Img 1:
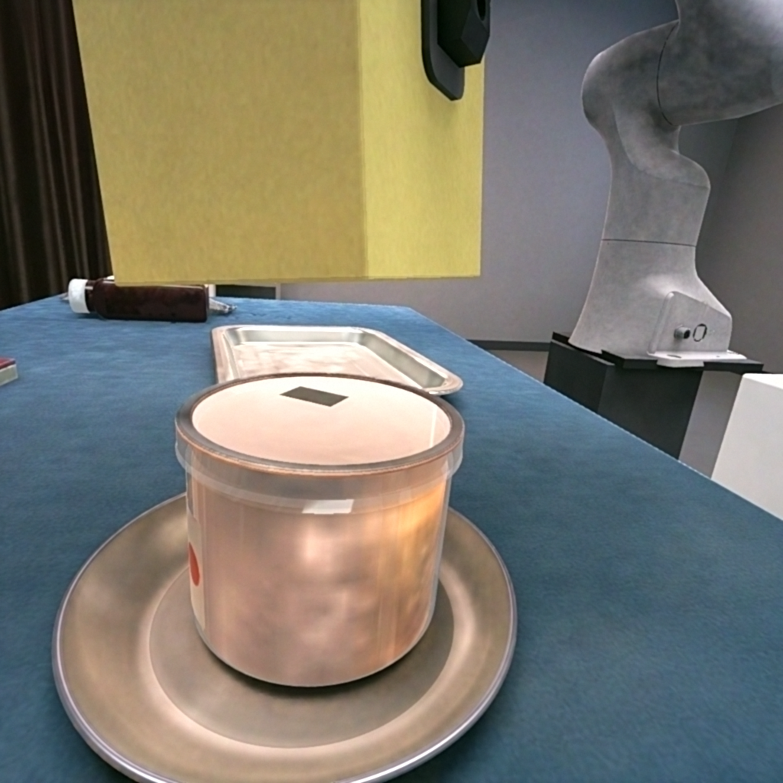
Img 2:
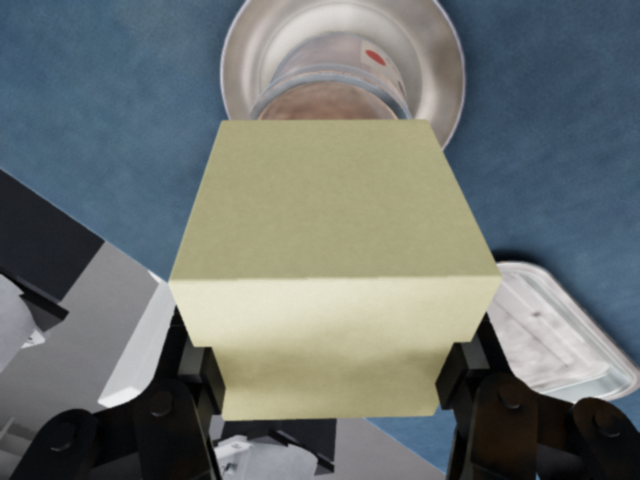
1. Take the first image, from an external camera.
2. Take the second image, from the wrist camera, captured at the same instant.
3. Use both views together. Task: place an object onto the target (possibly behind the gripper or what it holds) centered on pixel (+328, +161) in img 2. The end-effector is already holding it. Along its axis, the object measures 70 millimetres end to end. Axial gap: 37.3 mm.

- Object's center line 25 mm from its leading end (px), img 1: [313, 182]
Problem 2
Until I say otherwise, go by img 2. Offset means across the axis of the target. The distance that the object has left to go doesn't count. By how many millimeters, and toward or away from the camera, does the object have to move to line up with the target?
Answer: 4.6 mm away from the camera.
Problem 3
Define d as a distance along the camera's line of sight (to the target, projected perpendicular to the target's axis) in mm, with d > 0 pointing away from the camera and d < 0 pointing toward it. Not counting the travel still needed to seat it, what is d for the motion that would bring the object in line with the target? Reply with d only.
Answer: 4.6
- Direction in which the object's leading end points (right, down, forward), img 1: [0.02, 0.97, 0.23]
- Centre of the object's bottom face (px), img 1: [318, 281]
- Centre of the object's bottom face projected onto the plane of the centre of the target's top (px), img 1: [314, 411]
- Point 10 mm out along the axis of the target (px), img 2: [326, 173]
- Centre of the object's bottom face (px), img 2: [323, 201]
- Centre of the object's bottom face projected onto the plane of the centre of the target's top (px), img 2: [330, 153]
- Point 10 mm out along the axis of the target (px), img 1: [327, 376]
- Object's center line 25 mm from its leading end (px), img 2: [326, 246]
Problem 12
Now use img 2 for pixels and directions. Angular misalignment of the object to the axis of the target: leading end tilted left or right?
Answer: Left
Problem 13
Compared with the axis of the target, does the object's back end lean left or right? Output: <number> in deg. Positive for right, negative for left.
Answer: 7
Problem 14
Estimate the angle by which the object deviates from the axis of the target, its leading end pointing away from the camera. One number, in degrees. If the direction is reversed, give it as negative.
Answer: 0
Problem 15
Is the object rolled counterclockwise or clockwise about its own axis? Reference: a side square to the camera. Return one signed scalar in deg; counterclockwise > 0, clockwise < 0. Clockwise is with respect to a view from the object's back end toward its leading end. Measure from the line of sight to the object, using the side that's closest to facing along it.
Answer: -3
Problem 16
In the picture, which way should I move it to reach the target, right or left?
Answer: left
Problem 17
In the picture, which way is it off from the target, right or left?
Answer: right
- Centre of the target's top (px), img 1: [326, 408]
